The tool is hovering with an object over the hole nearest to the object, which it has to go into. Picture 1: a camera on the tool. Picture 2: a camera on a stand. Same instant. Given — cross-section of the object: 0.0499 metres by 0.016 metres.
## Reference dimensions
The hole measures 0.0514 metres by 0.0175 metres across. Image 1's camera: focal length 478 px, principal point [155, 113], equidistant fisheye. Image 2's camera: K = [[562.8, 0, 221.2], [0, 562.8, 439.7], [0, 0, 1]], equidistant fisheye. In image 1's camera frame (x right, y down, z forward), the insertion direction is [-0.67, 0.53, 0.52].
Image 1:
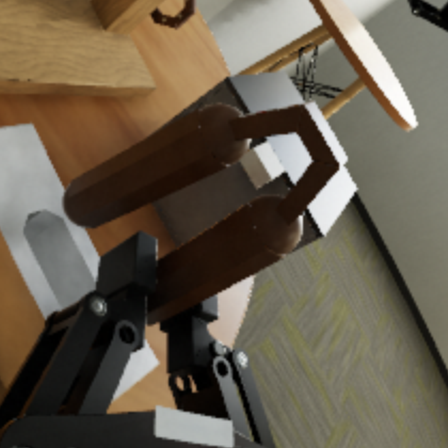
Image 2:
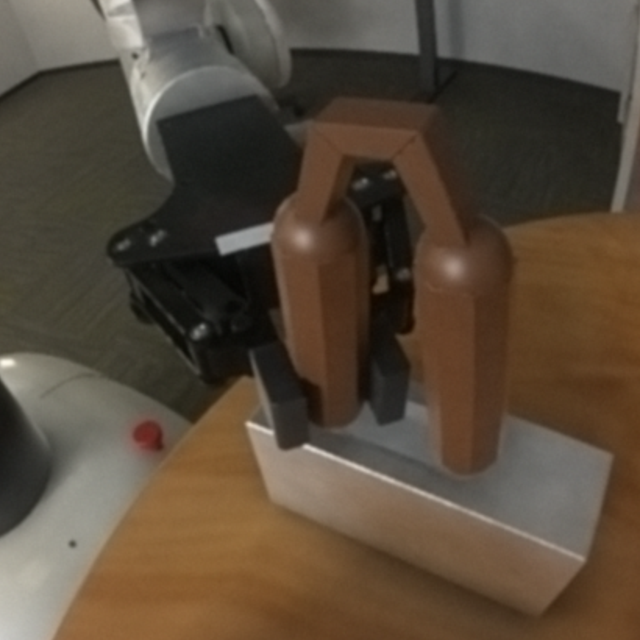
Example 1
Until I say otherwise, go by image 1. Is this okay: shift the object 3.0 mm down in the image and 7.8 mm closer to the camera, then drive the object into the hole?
Yes. It's already straight, so go ahead.
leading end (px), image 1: [98, 260]
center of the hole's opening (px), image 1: [73, 283]
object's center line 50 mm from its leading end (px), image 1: [223, 193]
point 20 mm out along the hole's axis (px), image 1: [113, 263]
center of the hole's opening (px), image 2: [397, 425]
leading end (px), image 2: [397, 437]
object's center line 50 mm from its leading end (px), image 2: [391, 277]
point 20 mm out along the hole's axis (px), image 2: [398, 374]
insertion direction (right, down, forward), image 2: [0.23, 0.57, 0.79]
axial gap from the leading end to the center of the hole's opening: 6.8 mm
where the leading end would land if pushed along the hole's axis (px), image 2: [396, 452]
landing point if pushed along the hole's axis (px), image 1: [85, 266]
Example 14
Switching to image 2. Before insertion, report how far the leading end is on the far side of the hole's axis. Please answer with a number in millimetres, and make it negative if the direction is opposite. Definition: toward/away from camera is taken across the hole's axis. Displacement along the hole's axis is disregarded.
-8.4
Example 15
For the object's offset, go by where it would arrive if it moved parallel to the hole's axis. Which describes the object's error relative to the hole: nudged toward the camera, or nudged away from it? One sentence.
It's nudged toward the camera.
